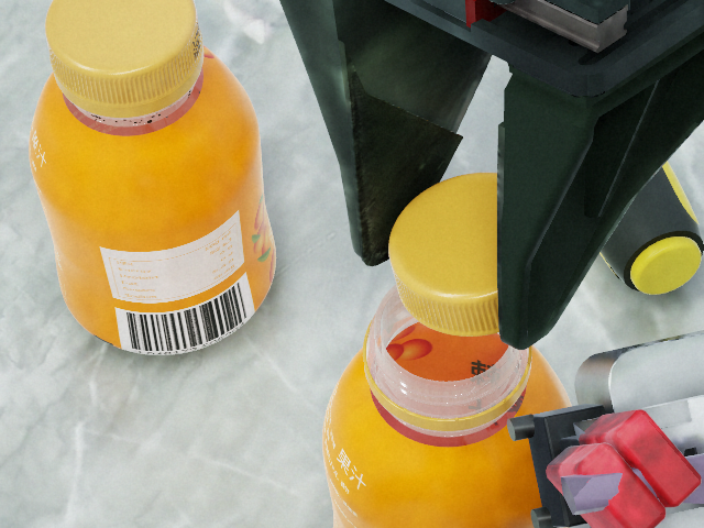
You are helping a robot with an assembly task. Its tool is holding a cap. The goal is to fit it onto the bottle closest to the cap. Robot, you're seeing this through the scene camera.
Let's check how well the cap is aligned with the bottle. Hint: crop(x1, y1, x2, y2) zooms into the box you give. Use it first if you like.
crop(290, 110, 660, 480)
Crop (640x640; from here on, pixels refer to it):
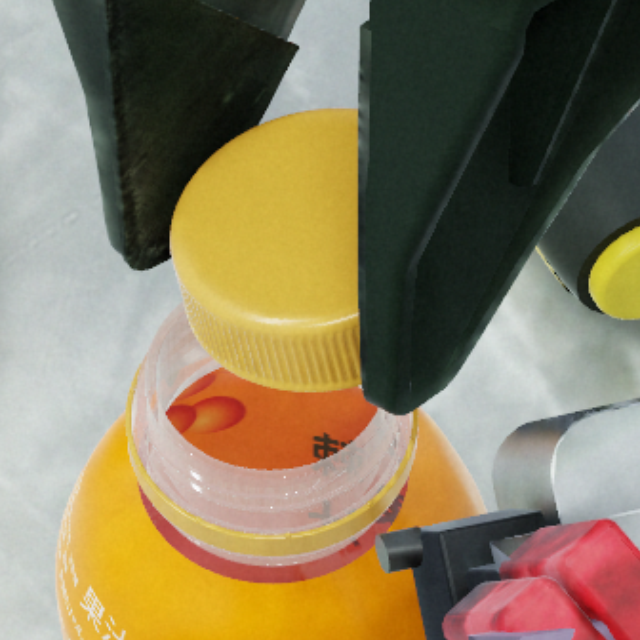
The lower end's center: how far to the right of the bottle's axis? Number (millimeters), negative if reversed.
8
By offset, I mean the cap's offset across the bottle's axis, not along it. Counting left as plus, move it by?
8 mm
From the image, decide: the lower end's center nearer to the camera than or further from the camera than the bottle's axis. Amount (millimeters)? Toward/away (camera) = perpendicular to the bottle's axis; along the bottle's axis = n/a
Further, 7 mm
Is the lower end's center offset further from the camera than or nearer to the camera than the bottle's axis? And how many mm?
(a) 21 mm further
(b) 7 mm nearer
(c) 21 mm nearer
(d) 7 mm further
d
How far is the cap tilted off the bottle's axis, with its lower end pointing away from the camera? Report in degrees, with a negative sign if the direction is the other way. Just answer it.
-6
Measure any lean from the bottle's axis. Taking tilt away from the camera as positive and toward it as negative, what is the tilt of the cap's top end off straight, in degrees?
+6°
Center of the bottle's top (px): (270, 372)
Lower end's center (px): (332, 276)
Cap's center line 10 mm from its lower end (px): (318, 226)
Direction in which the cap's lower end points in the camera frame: [0.22, 0.65, 0.73]
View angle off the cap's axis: 42°
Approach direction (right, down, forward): [0.05, 0.58, 0.81]
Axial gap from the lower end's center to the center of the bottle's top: 13 mm
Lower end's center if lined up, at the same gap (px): (269, 318)
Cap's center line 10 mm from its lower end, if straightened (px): (332, 232)
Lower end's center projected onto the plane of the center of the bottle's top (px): (332, 329)
